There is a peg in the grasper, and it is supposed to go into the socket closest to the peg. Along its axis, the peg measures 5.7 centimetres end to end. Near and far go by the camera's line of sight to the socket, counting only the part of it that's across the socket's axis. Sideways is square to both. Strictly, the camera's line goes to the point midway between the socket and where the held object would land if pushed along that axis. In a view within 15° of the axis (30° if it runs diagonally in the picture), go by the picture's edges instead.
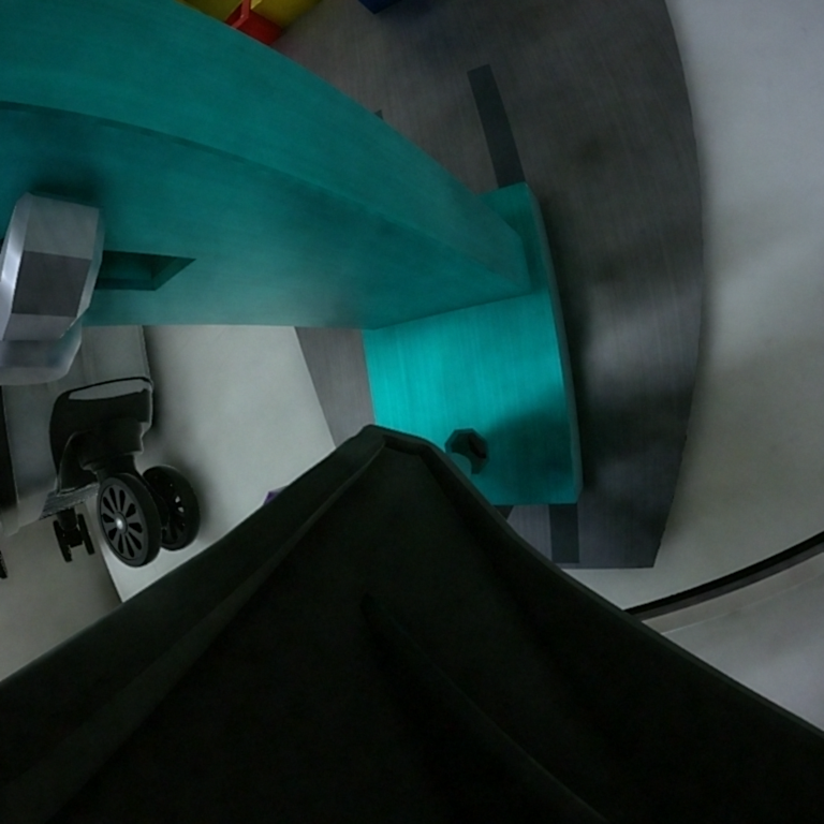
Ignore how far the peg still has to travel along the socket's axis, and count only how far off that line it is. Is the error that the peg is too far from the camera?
Yes

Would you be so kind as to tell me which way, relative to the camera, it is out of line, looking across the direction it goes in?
Away from the camera

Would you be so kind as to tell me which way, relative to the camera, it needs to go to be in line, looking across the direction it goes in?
Toward the camera

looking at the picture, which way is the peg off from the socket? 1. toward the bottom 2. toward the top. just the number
1
